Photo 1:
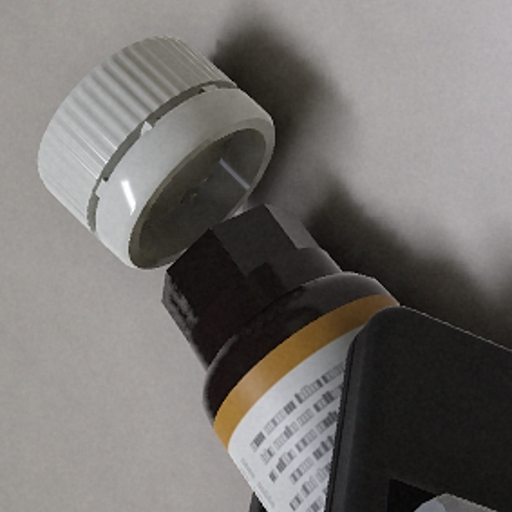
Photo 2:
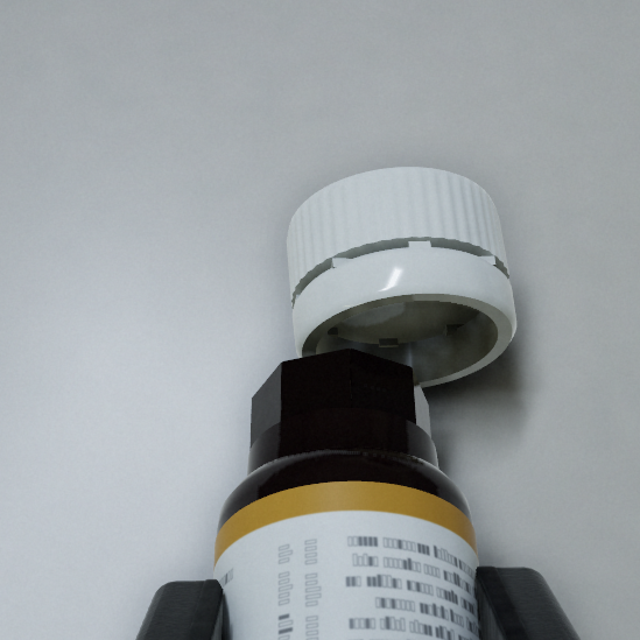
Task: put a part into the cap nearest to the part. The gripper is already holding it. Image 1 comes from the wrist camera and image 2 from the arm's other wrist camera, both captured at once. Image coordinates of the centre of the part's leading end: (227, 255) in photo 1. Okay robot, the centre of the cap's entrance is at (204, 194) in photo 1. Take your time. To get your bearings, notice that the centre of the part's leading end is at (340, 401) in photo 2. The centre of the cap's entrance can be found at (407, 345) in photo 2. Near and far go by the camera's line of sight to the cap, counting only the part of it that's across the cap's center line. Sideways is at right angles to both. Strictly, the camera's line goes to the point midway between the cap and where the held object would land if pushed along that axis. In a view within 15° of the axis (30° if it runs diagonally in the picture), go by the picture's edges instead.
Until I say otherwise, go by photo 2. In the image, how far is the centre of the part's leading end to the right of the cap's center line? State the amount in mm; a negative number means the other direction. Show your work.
Leading end at (340, 401), cap at (407, 345)
Gap along the axis ≈ 4.4 mm
Pushed straight in, it lands at (336, 362)
Its miss has a component of 71.6 px to the left
Scale that way ≈ 9.8 px/mm
Offset = 71.6 / 9.8 = 7.3 mm
Answer: -7.3

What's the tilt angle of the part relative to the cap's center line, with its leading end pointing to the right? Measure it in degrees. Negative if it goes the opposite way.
2

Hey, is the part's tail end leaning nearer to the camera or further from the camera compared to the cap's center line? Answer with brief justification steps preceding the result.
If it were straight, the part would be seen about 66° from end-on
It's seen about 55° from end-on
Its tail end leans 66 - 55 = 11° nearer to the camera, so its leading end points further from the camera
Answer: nearer

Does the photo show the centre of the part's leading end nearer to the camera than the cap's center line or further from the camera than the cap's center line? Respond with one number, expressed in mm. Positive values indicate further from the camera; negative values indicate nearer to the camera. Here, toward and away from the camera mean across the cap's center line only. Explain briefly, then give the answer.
Photo 2: leading end at (340, 401), cap at (407, 345)
Photo 1: leading end at (227, 255), cap at (204, 194)
Let g be the gap along the axis, d the offset away from photo 2's camera, and s the offset to the right in photo 2
s ≈ -7.3 mm
In photo 2 it looks 4.7 mm out along the axis: 0.89 g + 0.45 d + 0.01 s = 4.7
In photo 1 it looks 3.3 mm across the axis (down is positive): -0.75 d - 0.66 s = 3.3
Solving: g = 4.3 mm, d = 2.0 mm
Answer: 2.0
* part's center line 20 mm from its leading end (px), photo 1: (327, 392)
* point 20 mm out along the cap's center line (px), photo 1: (333, 315)
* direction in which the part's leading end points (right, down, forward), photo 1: [-0.59, -0.72, 0.36]
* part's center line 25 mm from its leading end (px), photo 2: (348, 635)
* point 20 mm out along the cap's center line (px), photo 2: (431, 535)
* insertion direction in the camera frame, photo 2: [-0.09, -0.87, 0.48]
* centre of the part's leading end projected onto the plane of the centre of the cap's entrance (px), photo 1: (201, 231)
